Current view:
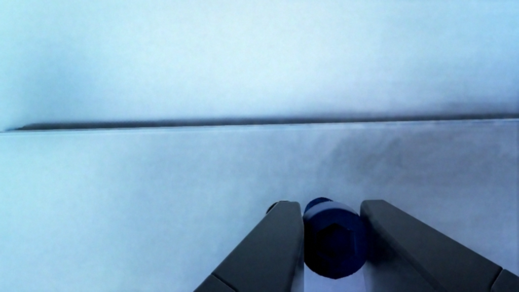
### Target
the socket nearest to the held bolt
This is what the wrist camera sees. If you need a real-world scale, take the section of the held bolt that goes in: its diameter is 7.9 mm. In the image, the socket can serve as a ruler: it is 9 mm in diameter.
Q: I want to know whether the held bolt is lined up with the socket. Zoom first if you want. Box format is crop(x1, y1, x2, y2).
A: crop(220, 102, 410, 292)
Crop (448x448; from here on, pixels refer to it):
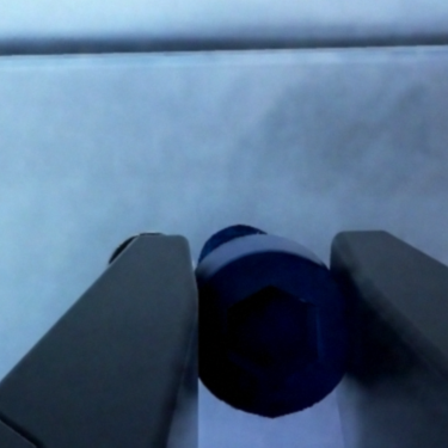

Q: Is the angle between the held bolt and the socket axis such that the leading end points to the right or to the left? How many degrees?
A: 1 degree right

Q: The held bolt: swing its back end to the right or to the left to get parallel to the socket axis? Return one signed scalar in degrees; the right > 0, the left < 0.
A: 1

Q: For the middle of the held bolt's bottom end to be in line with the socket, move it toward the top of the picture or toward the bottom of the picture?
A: Down

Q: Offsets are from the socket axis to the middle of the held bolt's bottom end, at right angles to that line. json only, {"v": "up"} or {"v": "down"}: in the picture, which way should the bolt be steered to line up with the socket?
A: {"v": "down"}

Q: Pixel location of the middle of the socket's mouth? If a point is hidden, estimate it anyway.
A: (151, 276)

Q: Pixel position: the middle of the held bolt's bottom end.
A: (239, 266)

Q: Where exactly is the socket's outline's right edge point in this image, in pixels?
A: (194, 276)

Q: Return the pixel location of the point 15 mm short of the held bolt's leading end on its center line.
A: (254, 299)

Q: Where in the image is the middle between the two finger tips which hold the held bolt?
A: (243, 297)

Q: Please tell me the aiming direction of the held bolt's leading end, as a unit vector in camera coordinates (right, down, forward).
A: [0.02, -0.06, 1.00]

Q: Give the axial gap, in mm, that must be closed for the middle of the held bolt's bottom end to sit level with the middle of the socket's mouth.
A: Hard to tell when looking along the axis: probably 3 to 18 mm. A look from the side would settle it.

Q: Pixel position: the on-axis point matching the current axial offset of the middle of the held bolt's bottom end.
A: (156, 304)

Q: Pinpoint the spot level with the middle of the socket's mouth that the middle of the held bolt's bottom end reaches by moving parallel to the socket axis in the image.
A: (225, 242)

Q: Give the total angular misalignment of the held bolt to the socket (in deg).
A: 1
